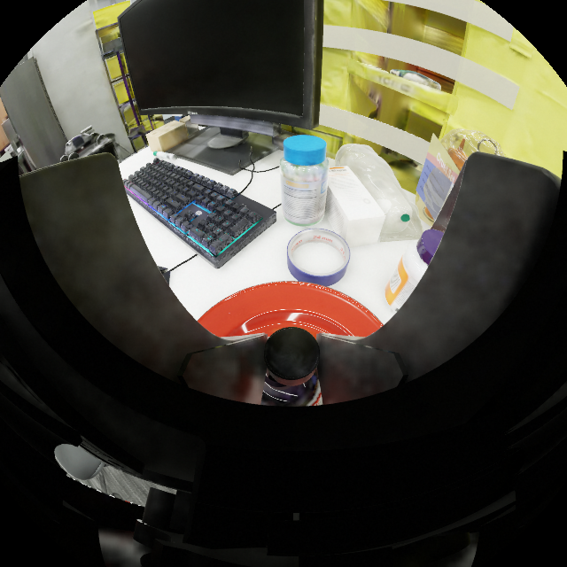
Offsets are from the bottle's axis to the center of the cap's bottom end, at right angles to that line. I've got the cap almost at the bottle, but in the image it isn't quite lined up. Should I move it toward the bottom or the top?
bottom

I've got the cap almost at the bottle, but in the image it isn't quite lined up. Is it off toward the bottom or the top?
top

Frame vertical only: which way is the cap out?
Toward the top

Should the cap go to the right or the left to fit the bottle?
It should go to the left.

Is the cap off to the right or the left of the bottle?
It's off to the right.

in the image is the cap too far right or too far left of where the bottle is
too far right
